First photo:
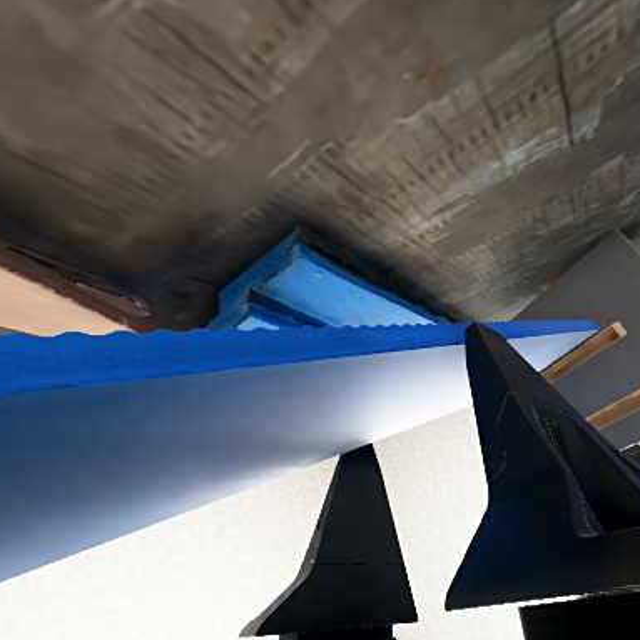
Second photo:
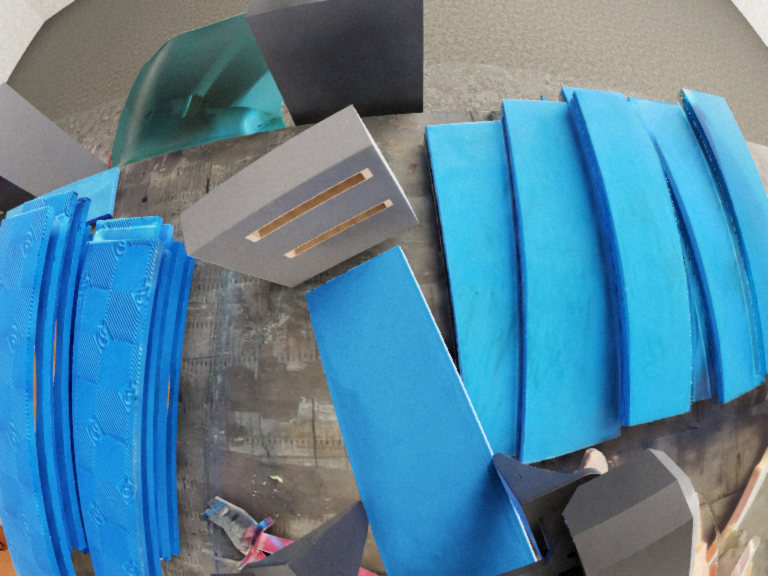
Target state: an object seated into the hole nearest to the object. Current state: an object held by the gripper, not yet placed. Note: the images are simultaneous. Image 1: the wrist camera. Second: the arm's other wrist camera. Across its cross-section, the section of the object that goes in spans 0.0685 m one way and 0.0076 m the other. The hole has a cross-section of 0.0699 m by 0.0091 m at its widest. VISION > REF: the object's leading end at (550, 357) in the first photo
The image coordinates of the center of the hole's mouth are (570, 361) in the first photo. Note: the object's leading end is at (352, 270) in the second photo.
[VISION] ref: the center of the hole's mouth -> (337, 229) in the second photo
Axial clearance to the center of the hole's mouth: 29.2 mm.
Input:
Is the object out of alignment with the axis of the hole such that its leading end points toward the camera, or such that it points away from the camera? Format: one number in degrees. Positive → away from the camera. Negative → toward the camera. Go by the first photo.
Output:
+7.1
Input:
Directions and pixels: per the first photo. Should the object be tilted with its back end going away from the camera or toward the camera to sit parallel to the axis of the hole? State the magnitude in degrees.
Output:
Away, 7.1 degrees
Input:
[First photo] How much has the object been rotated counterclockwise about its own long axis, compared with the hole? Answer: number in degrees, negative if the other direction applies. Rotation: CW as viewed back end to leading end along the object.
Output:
0.0
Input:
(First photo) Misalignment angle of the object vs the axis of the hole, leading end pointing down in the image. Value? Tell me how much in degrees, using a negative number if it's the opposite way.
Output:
-8.1
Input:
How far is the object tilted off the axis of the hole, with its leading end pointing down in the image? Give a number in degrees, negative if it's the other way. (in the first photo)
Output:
-8.1
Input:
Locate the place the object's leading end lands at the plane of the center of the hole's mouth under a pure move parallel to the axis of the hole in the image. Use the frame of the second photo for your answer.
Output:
(336, 231)
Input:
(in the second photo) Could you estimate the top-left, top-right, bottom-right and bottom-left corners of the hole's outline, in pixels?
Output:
(289, 252), (383, 202), (387, 207), (295, 255)
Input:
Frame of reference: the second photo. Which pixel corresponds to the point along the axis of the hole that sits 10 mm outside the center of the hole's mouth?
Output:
(342, 242)
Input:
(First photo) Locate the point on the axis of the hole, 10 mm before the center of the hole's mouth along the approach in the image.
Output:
(563, 361)
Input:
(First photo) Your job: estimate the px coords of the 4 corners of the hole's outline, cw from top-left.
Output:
(529, 382), (612, 325), (620, 336), (535, 392)
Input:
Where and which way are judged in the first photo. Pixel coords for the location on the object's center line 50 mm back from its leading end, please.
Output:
(514, 366)
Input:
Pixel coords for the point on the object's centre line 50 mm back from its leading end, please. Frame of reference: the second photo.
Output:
(377, 343)
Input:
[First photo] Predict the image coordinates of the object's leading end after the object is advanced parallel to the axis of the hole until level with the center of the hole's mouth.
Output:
(570, 359)
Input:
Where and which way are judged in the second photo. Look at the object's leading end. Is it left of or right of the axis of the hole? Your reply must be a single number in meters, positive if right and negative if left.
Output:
-0.0006
